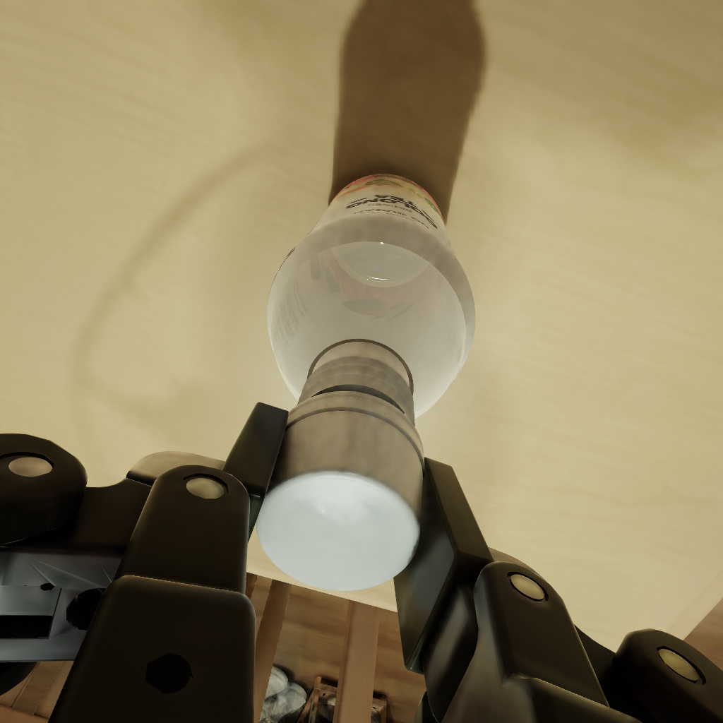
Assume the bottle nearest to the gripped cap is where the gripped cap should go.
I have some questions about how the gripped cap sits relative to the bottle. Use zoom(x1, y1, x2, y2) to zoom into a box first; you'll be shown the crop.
zoom(240, 340, 480, 580)
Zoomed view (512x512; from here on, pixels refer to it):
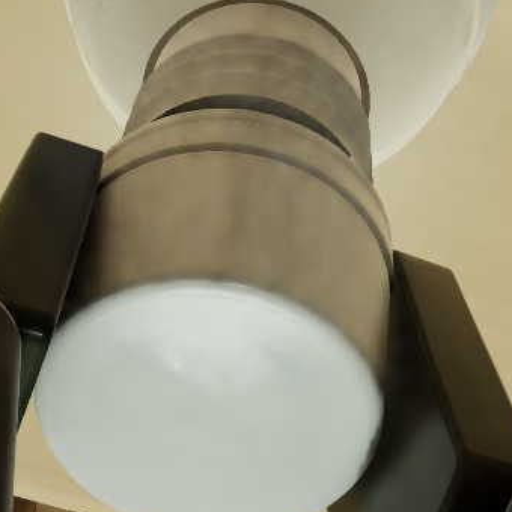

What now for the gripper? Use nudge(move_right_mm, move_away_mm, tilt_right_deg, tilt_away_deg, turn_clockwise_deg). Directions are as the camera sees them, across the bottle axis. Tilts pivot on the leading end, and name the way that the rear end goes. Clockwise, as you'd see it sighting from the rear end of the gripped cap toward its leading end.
nudge(0.3, -5.0, -1, -1, 0)
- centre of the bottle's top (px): (239, 203)
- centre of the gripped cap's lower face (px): (230, 245)
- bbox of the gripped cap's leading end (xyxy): [71, 106, 391, 367]
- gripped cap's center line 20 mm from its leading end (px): (210, 391)
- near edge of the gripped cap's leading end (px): (251, 108)
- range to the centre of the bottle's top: 10.8 cm
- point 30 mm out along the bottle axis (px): (203, 432)

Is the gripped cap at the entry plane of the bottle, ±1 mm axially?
yes
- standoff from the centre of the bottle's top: 0.5 mm
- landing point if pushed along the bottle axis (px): (230, 243)
